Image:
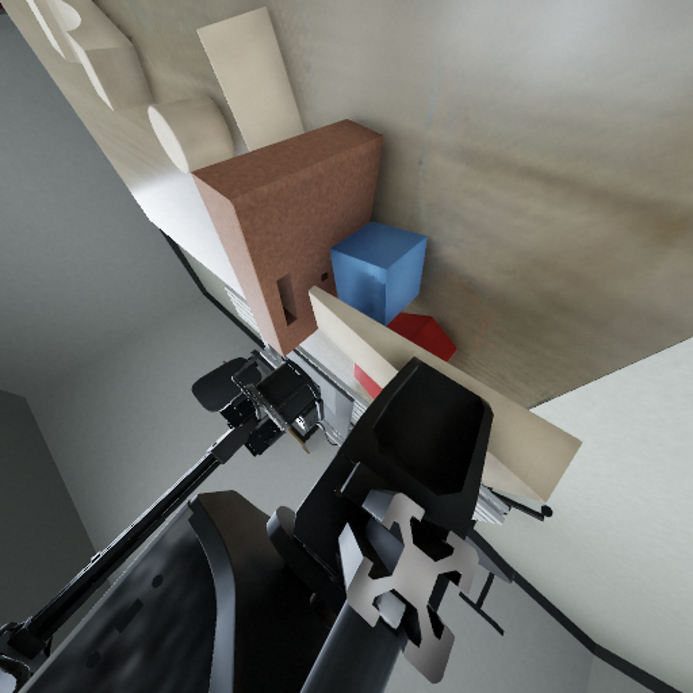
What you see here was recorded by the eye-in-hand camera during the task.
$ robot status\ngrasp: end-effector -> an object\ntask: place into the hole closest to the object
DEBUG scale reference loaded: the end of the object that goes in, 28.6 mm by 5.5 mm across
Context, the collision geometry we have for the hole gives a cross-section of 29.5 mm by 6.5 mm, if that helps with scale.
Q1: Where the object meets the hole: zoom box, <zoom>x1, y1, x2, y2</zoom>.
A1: <zoom>220, 150, 600, 530</zoom>
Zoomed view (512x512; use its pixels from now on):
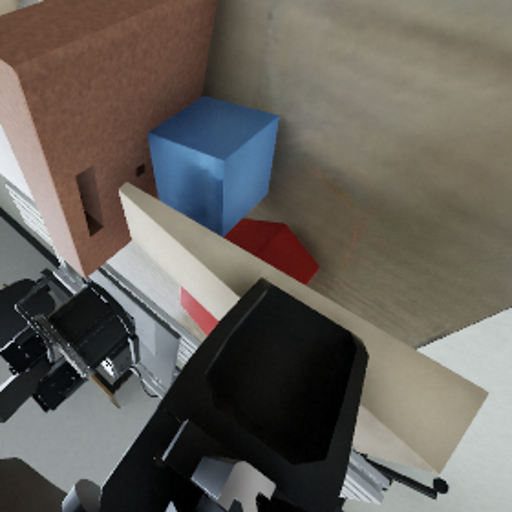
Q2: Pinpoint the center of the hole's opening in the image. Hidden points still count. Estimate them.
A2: (91, 205)
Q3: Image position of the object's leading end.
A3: (129, 213)
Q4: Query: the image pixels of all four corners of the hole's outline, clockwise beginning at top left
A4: (75, 176), (93, 164), (104, 226), (90, 237)
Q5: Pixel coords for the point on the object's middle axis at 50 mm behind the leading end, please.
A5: (263, 315)
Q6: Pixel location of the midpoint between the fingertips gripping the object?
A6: (277, 328)
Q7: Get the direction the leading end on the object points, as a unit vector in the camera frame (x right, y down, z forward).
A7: [-0.76, -0.60, 0.27]
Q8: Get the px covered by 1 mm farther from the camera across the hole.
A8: 1.8
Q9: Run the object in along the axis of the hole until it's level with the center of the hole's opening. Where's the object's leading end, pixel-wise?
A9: (104, 193)
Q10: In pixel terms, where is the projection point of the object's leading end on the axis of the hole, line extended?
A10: (116, 225)
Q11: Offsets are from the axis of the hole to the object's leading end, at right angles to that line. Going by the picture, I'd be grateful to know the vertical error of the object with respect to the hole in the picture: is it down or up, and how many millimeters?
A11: Up, 5.3 mm
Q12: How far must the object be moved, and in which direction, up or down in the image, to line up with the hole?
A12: 5.3 mm down
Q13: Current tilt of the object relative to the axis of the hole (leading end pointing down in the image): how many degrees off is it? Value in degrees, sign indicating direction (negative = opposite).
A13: 1
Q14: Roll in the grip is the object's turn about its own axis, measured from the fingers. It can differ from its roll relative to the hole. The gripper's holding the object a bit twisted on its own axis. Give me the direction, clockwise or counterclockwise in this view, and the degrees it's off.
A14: Counterclockwise, 8°
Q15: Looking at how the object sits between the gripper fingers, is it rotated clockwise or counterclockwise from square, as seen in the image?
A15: Counterclockwise
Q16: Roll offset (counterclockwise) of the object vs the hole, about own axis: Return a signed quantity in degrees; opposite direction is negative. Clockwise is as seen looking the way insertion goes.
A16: 8
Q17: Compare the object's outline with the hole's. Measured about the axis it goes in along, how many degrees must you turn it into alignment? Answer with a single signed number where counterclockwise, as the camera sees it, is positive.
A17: -8 degrees
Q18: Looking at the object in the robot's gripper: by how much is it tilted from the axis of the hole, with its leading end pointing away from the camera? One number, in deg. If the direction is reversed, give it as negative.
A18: -1
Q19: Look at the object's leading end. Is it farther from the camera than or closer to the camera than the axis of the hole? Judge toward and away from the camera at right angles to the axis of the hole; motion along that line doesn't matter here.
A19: farther
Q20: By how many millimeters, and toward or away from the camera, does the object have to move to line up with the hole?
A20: 1.6 mm toward the camera.
